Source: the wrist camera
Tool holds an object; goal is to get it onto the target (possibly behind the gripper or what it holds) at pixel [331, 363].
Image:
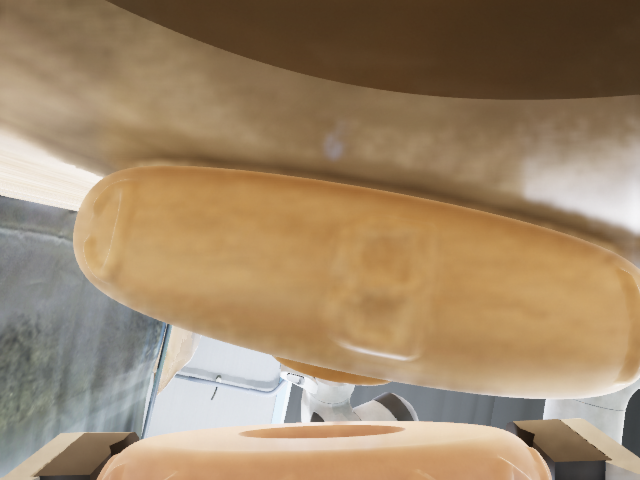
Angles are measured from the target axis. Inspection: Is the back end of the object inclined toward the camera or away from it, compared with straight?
The back end is inclined 19° toward the camera.
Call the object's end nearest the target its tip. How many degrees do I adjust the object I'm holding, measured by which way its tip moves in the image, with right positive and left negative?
13°
